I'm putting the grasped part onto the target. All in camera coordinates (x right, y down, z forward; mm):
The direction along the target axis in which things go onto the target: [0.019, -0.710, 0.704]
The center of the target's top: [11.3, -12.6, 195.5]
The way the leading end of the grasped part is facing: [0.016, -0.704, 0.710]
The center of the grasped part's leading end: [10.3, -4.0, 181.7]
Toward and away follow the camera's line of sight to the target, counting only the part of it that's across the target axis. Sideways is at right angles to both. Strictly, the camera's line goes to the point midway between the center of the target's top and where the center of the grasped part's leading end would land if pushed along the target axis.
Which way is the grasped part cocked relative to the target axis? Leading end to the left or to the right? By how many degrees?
left, 0.2 degrees

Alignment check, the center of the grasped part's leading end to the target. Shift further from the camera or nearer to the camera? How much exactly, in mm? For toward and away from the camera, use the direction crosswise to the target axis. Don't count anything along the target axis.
further, 3.8 mm

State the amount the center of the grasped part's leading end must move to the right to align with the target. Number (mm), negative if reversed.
0.5
